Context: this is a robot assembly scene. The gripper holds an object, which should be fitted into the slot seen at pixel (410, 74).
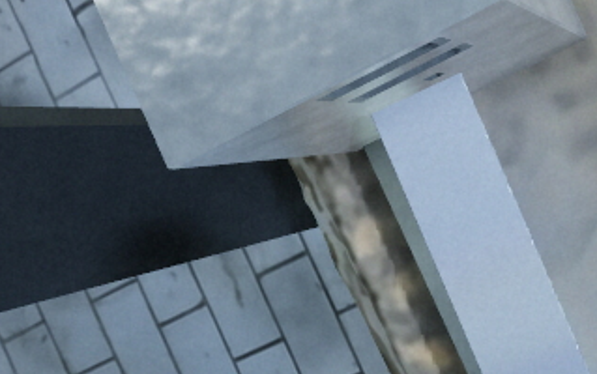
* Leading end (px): (415, 94)
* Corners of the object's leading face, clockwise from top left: (371, 113), (459, 73), (460, 73), (373, 114)
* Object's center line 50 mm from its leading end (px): (516, 328)
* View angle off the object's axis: 77.7°
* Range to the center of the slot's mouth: 15.1 cm

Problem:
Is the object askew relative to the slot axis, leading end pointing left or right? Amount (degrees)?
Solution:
Right, 0.5°

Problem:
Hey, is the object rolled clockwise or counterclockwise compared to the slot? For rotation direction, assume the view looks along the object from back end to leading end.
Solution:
Clockwise

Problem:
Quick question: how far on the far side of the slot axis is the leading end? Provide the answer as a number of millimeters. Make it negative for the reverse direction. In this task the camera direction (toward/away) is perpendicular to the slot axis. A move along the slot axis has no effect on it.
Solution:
-7
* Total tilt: 0.8°
